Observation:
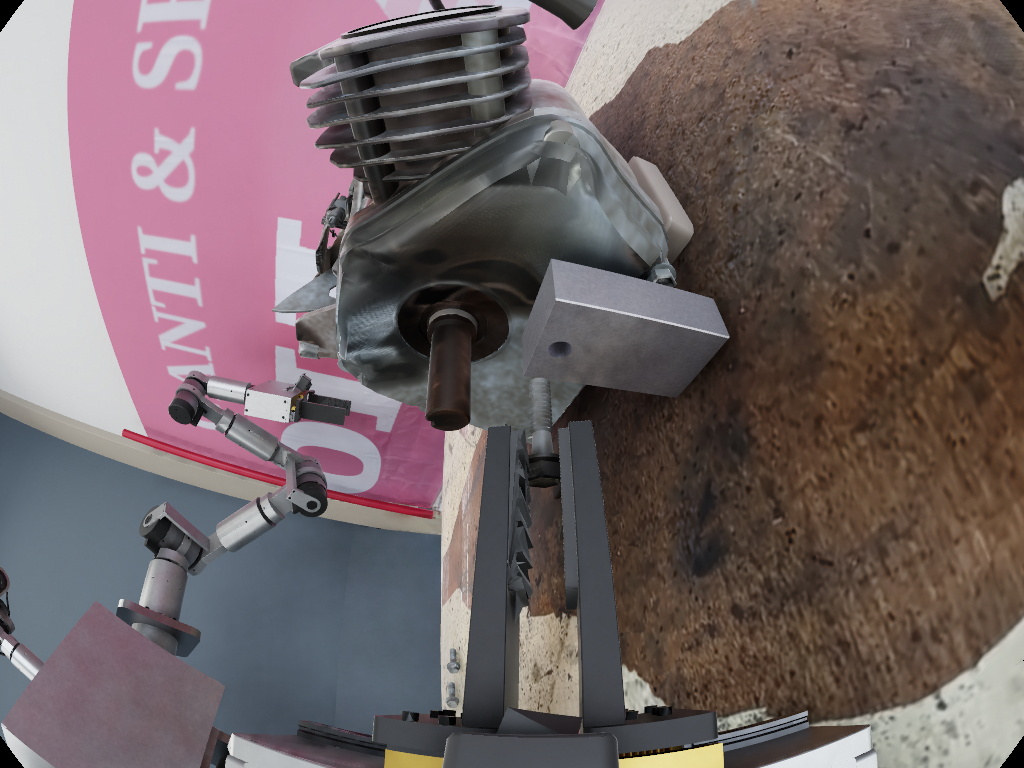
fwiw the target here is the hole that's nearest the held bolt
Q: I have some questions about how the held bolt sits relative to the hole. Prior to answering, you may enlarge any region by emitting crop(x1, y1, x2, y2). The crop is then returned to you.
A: crop(460, 290, 620, 450)
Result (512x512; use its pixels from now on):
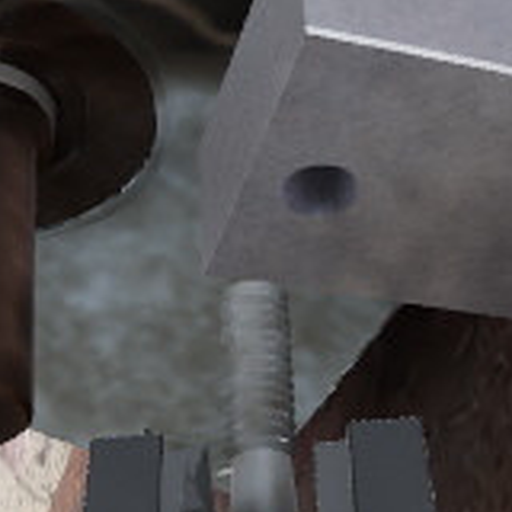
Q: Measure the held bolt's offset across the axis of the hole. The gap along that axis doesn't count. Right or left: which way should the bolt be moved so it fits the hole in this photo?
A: right
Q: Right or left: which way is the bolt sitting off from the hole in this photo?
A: left
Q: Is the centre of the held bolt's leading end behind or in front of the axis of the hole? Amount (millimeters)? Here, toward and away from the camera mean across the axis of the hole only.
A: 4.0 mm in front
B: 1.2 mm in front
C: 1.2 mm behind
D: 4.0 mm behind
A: B
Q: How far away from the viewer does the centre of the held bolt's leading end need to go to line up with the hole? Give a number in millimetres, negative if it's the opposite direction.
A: +1.2
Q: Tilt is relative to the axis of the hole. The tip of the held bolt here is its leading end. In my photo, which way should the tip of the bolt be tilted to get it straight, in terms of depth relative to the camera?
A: Away from the camera
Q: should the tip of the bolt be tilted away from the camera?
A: yes
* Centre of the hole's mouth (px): (320, 191)
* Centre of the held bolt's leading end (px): (253, 299)
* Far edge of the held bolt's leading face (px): (255, 317)
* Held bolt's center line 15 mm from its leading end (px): (259, 419)
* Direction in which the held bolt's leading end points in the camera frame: [-0.01, -0.85, 0.53]
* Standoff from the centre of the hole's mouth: 16.1 mm
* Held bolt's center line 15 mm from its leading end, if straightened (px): (259, 413)
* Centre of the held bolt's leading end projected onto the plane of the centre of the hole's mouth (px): (248, 190)
